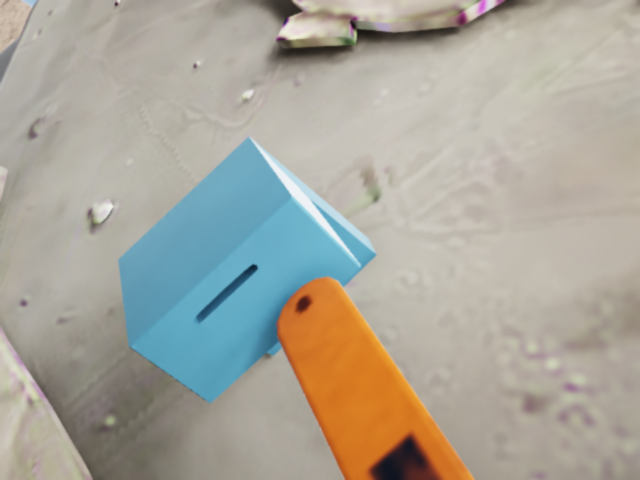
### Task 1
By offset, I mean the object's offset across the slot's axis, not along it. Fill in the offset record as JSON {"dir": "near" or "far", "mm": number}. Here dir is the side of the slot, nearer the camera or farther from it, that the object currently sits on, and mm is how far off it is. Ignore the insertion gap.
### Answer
{"dir": "far", "mm": 5}
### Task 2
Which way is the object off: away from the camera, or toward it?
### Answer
away
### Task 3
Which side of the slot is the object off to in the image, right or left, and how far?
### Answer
Right, 12 mm
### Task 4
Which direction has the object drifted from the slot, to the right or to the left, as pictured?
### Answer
It has drifted to the right.
